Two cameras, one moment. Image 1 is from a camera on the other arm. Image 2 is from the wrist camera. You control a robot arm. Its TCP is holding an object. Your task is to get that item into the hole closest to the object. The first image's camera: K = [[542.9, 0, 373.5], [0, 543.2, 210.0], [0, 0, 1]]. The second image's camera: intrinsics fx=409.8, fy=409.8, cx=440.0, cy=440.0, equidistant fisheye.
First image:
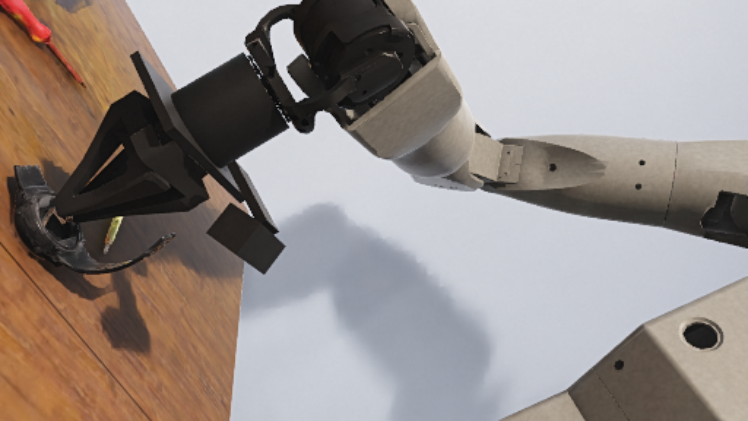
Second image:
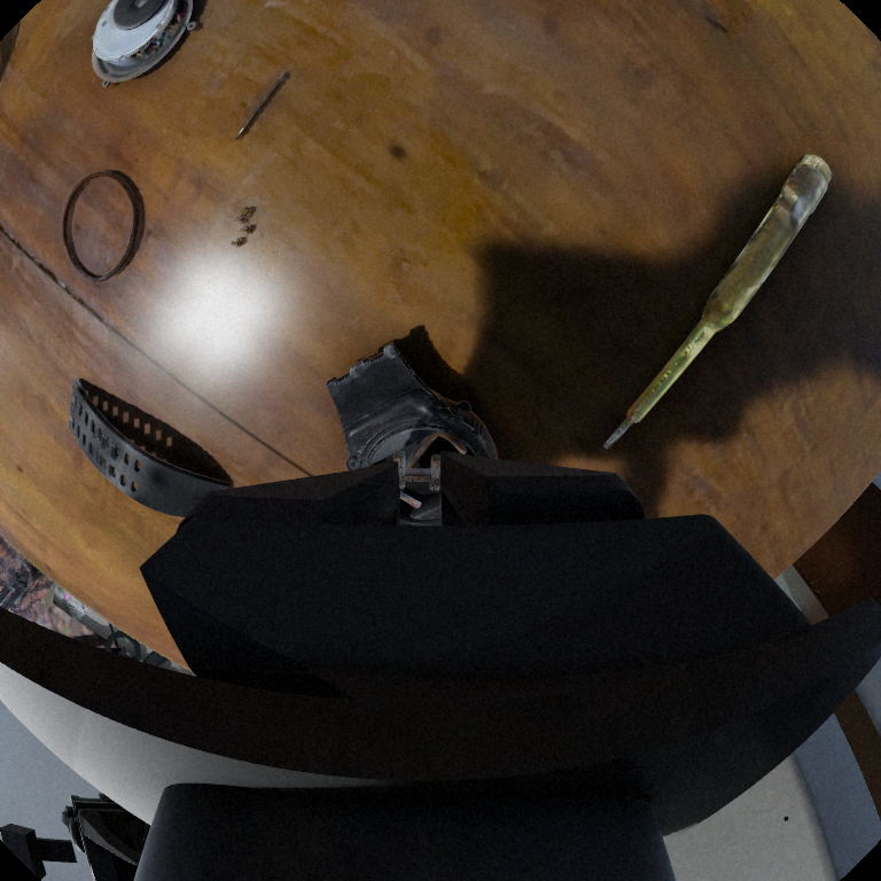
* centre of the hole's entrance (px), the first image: (59, 221)
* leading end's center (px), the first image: (61, 209)
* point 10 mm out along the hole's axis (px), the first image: (73, 215)
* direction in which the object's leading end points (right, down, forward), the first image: [-0.95, 0.31, 0.06]
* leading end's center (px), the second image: (418, 468)
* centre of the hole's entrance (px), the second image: (424, 479)
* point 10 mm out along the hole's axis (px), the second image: (424, 498)
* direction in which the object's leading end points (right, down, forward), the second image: [-0.03, -0.60, 0.80]
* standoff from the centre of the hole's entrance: 4 mm
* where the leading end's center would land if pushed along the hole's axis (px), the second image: (418, 461)
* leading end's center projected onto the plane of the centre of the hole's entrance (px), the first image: (56, 211)

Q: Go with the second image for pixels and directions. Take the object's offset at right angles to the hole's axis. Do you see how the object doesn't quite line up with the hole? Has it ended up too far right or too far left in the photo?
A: It's ended up too far left.

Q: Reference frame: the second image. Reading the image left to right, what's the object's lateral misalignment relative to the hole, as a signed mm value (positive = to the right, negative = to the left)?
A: -2 mm

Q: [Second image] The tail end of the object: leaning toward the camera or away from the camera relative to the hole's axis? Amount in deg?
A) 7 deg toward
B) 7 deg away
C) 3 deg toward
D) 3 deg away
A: B

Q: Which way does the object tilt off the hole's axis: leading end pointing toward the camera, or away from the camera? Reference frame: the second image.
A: toward

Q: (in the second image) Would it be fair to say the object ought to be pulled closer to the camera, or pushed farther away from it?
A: pushed

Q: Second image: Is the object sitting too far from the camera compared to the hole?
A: No

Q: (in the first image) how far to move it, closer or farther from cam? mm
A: closer, 3 mm

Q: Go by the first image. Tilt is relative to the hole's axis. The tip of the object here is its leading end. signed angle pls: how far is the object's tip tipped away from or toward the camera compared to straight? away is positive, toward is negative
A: +4°

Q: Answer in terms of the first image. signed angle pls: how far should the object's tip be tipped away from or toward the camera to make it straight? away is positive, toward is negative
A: -4°

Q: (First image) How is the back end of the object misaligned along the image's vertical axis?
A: Tilted down

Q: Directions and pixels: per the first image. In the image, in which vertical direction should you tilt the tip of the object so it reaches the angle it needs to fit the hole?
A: Down
